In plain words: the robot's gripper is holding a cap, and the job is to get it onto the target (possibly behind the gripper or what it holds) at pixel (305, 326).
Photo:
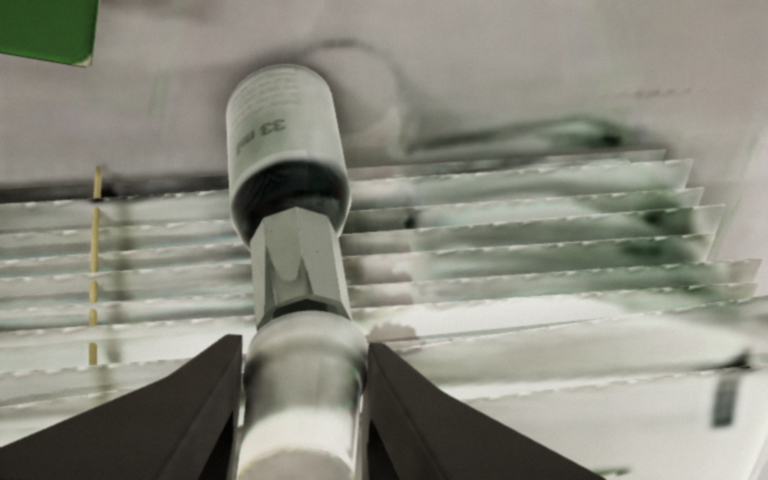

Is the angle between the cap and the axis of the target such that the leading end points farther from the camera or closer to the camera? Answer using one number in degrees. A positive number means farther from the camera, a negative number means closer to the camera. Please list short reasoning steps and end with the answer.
Leading end at (308, 351)
20 mm back along its center line: (299, 437)
If it were straight, that would be at (320, 443)
The difference has a component of 7.9 px closer to the camera
At about 3.61 px/mm, that's 7.9 / 3.61 = 2.2 mm
Its back end leans asin(2.2 / 20) = 6° that way, so its leading end points farther from the camera
Answer: +6
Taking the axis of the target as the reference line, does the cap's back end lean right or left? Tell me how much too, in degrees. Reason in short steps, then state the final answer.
Leading end at (308, 351)
20 mm back along its center line: (299, 437)
If it were straight, that would be at (320, 443)
The difference has a component of 19.4 px left
At about 6.17 px/mm, that's 19.4 / 6.17 = 3.1 mm
Its back end leans asin(3.1 / 20) = 9° that way, so its leading end points right
Answer: 9° left
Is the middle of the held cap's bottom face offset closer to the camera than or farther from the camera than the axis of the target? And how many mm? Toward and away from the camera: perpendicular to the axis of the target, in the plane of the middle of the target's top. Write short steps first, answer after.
Leading end at (308, 351), target at (305, 326)
Gap along the axis ≈ 3.6 mm
Pushed straight on, it lands at (306, 336)
Its miss has a component of 9.7 px farther from the camera
Scale that way ≈ 3.68 px/mm
Offset = 9.7 / 3.68 = 2.6 mm
Answer: 2.6 mm farther
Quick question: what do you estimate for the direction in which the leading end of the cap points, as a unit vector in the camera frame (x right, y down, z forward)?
[0.00, -0.60, 0.80]
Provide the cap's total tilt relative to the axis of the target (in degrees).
11
